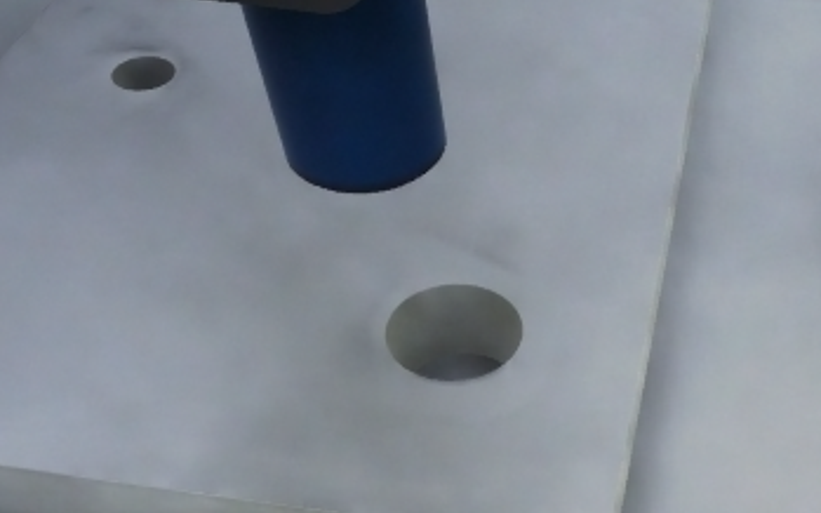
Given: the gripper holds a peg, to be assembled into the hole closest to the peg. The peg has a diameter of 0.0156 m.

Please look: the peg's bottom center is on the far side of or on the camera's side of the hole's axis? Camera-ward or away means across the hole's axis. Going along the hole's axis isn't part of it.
camera's side
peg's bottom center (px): (367, 147)
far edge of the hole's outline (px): (446, 284)
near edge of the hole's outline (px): (462, 379)
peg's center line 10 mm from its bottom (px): (347, 54)
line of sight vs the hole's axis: 45°
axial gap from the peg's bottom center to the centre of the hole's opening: 32.7 mm
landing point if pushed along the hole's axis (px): (407, 370)
